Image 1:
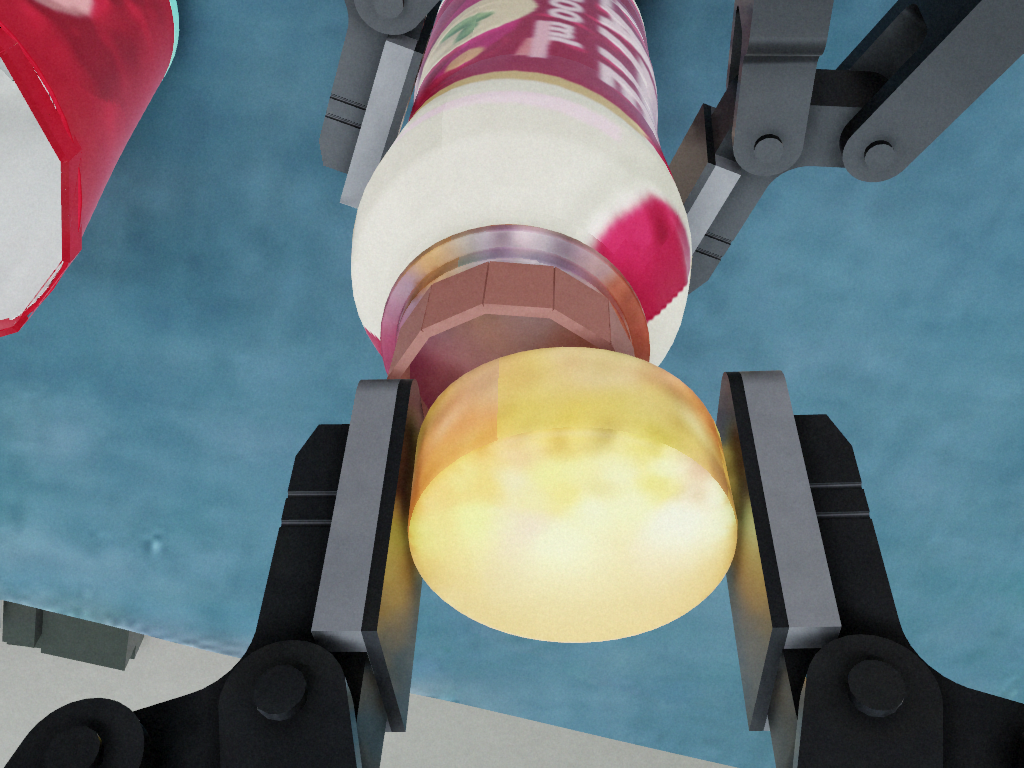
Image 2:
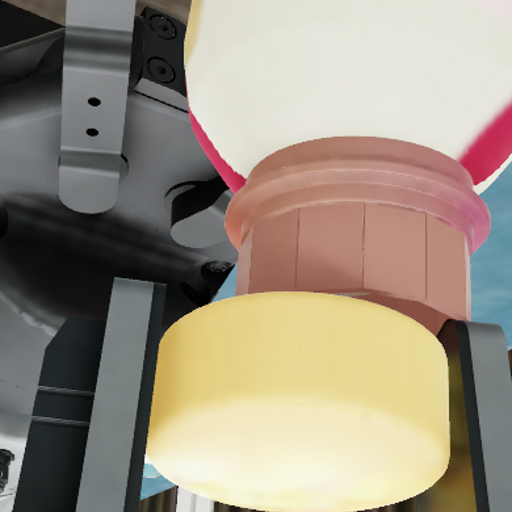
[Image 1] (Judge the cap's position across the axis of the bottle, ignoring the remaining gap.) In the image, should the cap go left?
Yes

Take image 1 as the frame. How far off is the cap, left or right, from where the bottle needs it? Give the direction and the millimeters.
7 mm right

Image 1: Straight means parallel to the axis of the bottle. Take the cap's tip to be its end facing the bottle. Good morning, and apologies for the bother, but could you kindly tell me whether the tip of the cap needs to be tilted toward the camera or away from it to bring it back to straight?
Away

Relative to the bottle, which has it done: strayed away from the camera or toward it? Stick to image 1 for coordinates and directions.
away
